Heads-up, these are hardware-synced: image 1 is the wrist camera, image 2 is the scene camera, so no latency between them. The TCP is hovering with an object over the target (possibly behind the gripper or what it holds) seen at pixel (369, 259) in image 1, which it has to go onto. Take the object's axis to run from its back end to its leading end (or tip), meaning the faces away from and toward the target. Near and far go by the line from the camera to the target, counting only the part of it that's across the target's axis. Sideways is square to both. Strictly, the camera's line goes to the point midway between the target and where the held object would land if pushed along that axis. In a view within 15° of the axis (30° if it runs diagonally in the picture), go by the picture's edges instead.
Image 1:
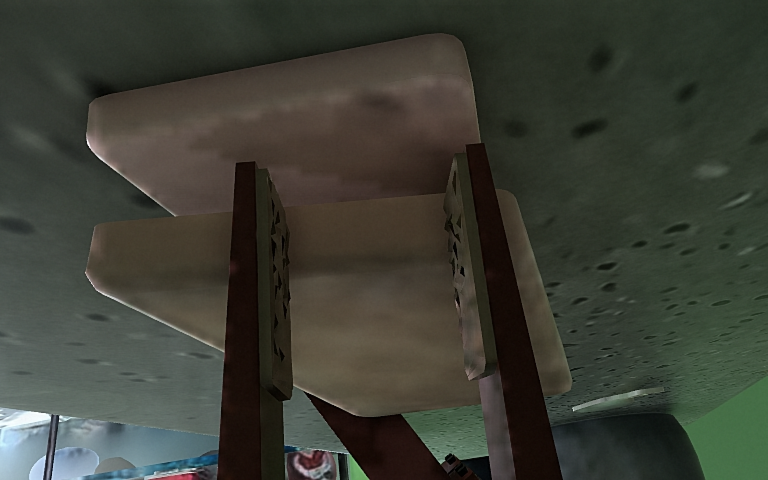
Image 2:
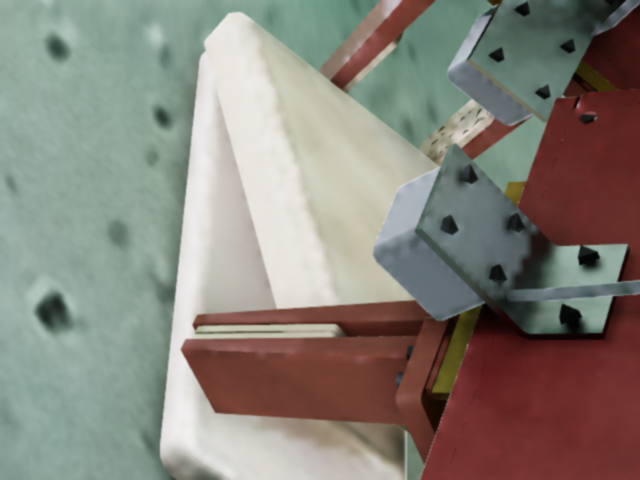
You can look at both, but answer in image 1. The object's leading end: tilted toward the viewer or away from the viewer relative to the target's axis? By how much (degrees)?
8 degrees away
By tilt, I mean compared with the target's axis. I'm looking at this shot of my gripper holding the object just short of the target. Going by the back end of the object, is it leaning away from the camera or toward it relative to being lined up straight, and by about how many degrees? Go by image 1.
Toward the camera, 8°
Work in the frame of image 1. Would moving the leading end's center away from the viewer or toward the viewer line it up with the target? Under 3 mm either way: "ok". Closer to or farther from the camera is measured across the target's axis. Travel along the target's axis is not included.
ok
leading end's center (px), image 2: [355, 259]
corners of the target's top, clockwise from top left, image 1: [79, 147], [468, 51], [504, 311], [331, 342]
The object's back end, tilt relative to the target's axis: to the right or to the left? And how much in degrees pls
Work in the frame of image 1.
1 degree left
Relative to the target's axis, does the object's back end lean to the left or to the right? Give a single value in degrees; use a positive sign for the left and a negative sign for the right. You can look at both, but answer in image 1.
1
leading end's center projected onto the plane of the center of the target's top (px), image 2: [319, 289]
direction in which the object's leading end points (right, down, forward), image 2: [-0.62, 0.63, 0.46]
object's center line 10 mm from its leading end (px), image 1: [393, 338]
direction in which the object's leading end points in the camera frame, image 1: [-0.09, -0.84, 0.53]
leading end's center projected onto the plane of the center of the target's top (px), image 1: [383, 257]
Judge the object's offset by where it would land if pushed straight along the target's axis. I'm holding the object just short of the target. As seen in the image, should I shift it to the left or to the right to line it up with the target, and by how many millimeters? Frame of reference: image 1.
To the left, 4.3 mm
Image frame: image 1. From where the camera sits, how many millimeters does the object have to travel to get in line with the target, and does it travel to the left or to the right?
4.3 mm, to the left
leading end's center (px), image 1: [390, 307]
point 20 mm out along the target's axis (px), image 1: [377, 322]
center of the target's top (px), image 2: [307, 282]
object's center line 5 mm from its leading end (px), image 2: [366, 248]
